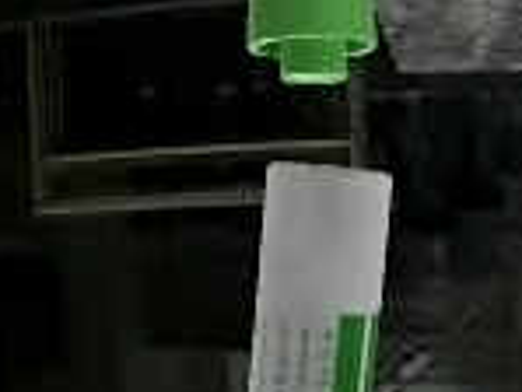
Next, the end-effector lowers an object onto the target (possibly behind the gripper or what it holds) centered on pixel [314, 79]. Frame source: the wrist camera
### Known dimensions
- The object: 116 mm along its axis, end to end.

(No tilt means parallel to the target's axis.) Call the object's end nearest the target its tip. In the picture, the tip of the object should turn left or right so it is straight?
left
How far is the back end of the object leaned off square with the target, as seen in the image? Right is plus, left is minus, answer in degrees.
-7°
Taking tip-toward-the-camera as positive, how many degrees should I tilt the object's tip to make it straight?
-6 degrees
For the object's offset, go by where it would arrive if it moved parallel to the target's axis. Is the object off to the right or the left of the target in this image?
The right
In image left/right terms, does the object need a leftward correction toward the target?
Yes
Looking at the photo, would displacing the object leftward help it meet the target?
Yes
